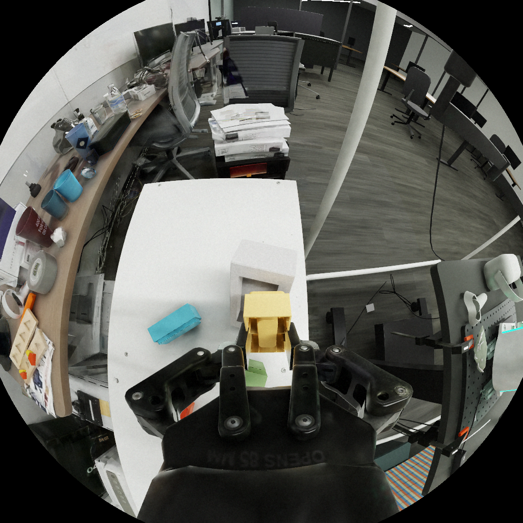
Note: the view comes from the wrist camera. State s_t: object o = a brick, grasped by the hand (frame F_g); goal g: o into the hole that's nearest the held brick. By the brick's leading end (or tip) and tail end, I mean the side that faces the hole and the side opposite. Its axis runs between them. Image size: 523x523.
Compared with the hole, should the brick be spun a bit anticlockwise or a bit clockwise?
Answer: clockwise

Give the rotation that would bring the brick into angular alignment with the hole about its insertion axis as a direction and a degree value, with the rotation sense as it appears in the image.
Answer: clockwise 8.3 deg

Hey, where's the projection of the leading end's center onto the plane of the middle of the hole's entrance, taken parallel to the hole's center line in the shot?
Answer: (268, 307)

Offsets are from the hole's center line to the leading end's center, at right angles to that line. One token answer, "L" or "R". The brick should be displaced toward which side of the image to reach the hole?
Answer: L

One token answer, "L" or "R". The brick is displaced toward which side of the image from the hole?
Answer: R

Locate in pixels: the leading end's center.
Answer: (267, 312)

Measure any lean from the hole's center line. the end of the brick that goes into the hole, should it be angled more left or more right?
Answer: right

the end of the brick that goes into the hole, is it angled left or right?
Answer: left

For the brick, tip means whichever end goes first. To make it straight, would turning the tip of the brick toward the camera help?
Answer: No

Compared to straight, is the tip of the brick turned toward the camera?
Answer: Yes

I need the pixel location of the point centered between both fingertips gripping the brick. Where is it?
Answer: (267, 332)

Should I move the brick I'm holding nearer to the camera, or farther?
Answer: I should move it farther.

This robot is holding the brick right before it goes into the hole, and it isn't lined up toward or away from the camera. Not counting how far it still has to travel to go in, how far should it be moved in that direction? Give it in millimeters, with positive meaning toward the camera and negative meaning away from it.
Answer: -2.9 mm

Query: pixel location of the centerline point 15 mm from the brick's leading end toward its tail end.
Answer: (267, 328)

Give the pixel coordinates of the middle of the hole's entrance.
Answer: (255, 306)

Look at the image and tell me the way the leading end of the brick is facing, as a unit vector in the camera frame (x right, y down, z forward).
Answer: [0.00, -0.66, 0.75]

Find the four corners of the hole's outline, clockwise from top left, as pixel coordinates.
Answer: (238, 275), (279, 285), (267, 328), (236, 321)
